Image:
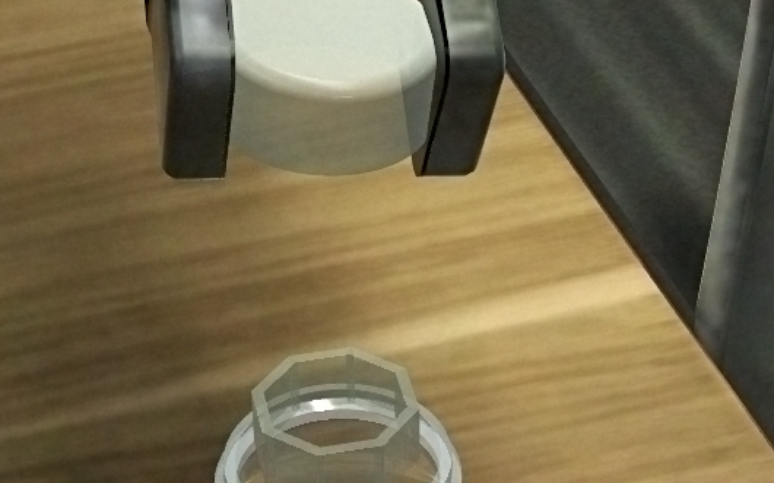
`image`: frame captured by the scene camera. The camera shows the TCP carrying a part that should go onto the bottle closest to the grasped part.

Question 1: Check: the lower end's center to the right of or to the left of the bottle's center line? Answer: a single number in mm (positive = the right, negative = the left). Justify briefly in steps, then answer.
Lower end at (320, 108), bottle at (335, 399)
Gap along the axis ≈ 38.5 mm
Pushed straight on, it lands at (329, 375)
Its miss has a component of 5.1 px to the left
Scale that way ≈ 8.39 px/mm
Offset = 5.1 / 8.39 = 0.6 mm
Final answer: -0.6
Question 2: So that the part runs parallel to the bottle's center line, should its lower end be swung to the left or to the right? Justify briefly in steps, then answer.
Lower end at (320, 108)
10 mm back along its center line: (327, 33)
If it were straight, that would be at (318, 32)
The difference has a component of 9.1 px to the right
At about 9.16 px/mm, that's 9.1 / 9.16 = 1.0 mm
Its tail end leans asin(1.0 / 10) = 6° that way, so its lower end points to the left
Final answer: Right
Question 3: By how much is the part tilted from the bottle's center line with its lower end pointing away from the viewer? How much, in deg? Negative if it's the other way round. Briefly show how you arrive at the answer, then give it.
Lower end at (320, 108)
10 mm back along its center line: (327, 33)
If it were straight, that would be at (318, 32)
The difference has a component of 1.5 px toward the viewer
At about 4.77 px/mm, that's 1.5 / 4.77 = 0.3 mm
Its tail end leans asin(0.3 / 10) = 2° that way, so its lower end points away from the viewer
Final answer: 2
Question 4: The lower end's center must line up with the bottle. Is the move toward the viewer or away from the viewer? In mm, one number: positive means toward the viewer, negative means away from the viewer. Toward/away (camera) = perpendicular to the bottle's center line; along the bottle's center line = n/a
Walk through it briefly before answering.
Lower end at (320, 108), bottle at (335, 399)
Gap along the axis ≈ 38.5 mm
Pushed straight on, it lands at (329, 375)
Its miss has a component of 24.4 px away from the viewer
Scale that way ≈ 5.34 px/mm
Offset = 24.4 / 5.34 = 4.6 mm
Final answer: 4.6
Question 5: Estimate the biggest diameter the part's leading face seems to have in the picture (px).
228
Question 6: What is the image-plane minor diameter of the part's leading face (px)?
129
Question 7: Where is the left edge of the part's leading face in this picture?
(206, 102)
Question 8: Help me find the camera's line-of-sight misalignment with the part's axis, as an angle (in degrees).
55
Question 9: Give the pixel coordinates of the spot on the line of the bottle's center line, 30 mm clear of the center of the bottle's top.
(328, 193)
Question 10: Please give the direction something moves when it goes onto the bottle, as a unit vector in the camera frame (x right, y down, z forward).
[-0.02, 0.83, 0.56]
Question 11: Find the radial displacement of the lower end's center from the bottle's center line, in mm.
4.6
